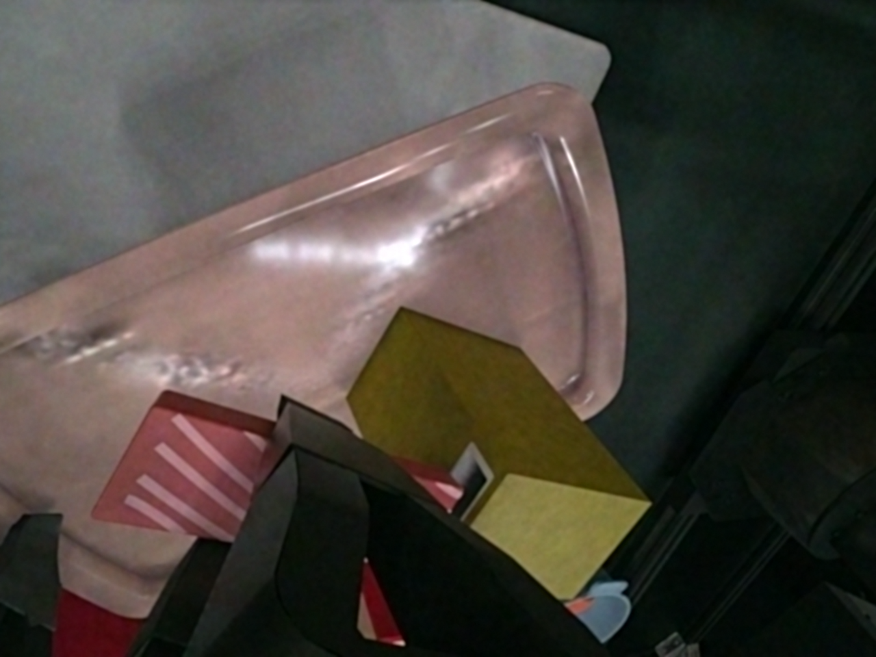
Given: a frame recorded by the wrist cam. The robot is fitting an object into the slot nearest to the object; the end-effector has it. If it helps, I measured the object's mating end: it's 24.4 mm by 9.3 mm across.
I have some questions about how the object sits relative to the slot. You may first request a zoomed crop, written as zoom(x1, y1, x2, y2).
zoom(10, 167, 500, 657)
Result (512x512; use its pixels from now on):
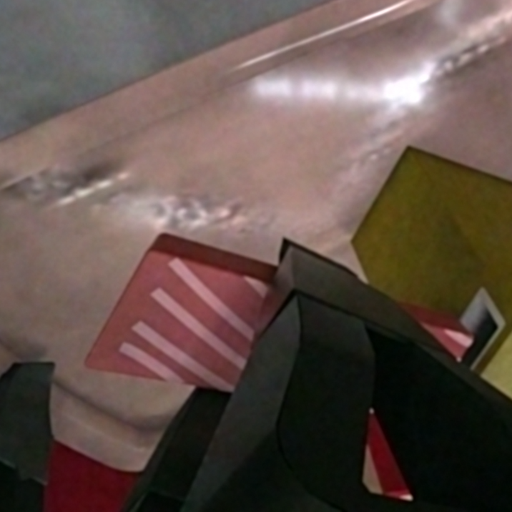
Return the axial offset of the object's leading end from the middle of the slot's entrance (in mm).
5.6
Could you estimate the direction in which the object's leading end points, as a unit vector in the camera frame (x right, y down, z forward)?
[0.69, 0.33, 0.64]
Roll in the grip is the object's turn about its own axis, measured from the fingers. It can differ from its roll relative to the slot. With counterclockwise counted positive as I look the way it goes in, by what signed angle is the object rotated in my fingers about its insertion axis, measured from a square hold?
13°
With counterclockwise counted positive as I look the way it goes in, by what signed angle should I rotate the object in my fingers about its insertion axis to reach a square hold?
-13°
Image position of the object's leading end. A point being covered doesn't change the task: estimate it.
(440, 367)
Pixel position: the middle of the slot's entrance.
(461, 350)
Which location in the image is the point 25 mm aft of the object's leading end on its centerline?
(360, 350)
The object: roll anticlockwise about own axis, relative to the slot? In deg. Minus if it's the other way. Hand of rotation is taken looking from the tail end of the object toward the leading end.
9
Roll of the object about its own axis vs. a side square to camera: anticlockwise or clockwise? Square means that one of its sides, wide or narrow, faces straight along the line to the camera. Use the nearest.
Clockwise
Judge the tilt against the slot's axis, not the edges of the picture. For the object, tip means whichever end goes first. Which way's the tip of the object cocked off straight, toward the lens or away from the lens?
Away
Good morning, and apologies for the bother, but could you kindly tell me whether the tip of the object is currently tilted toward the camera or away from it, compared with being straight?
Away
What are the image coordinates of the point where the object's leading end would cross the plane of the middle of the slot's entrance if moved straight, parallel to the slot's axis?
(458, 369)
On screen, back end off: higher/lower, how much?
Higher, 3°
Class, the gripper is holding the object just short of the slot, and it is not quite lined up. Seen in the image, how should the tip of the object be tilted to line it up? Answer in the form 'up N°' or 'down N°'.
up 3°
